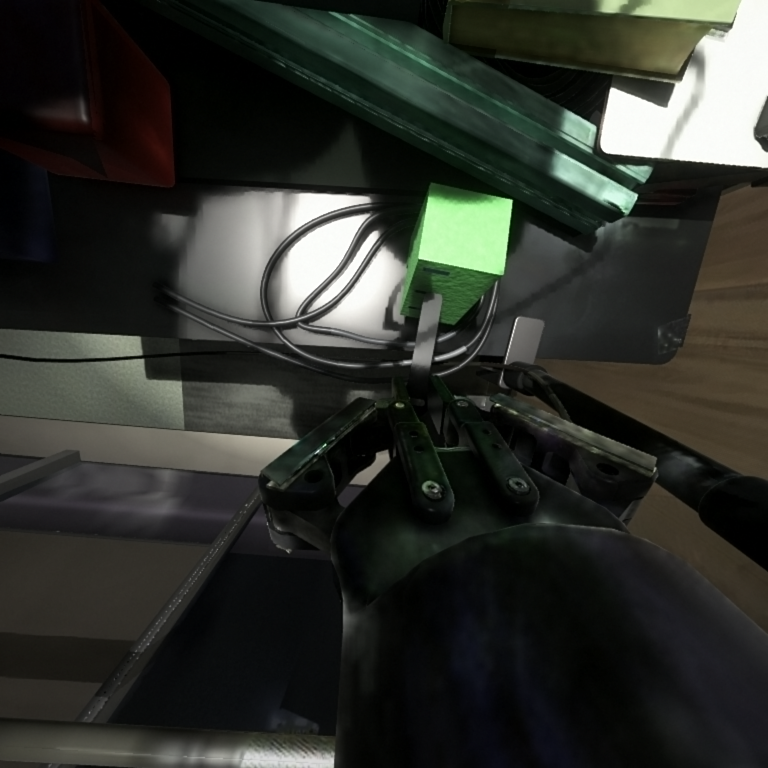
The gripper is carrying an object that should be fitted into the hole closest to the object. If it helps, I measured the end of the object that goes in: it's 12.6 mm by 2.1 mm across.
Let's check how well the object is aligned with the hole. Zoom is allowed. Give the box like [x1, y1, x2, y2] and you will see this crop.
[400, 250, 500, 350]
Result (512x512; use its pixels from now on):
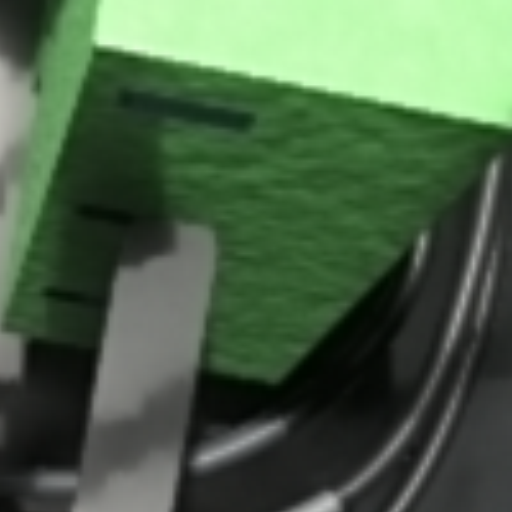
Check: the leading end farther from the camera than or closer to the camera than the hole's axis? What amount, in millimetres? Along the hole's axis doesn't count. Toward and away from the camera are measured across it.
closer, 1.9 mm
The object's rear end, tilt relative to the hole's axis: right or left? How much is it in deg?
left, 1.6°
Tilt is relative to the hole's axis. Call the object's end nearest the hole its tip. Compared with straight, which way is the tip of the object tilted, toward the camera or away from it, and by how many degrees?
Toward the camera, 9.3°
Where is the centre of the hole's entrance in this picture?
(132, 220)
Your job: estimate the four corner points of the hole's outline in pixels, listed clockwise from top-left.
(81, 203), (188, 224), (181, 236), (76, 215)
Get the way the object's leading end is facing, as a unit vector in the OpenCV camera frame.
[0.18, -0.98, -0.04]
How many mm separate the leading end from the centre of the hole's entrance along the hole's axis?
0.4 mm
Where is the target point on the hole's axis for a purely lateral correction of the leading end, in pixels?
(131, 223)
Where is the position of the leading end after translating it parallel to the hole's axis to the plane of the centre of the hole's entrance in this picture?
(175, 217)
